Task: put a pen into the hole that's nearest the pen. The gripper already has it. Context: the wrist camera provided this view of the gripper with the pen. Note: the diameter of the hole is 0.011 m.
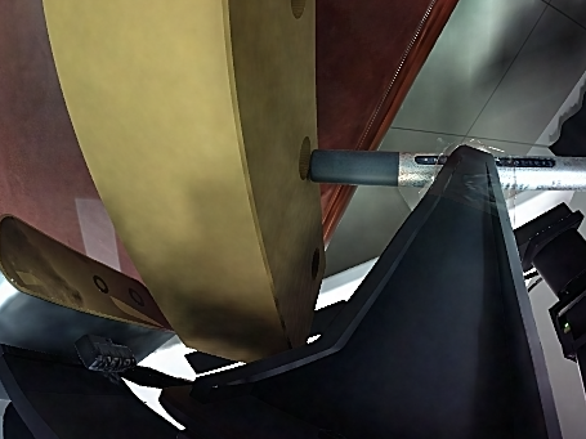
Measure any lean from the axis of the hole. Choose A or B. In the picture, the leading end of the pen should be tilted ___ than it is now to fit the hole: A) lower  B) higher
B
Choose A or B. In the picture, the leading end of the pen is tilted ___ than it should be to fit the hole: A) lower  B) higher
A
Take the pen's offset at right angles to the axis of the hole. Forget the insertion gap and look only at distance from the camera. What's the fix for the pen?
Move it toward the camera.
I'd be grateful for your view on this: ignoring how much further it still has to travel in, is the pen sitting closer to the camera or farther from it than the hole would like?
farther
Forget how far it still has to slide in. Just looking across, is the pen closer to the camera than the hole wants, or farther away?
farther away
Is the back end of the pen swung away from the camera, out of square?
Yes
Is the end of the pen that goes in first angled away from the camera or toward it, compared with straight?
toward
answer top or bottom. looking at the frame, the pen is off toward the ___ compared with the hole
bottom
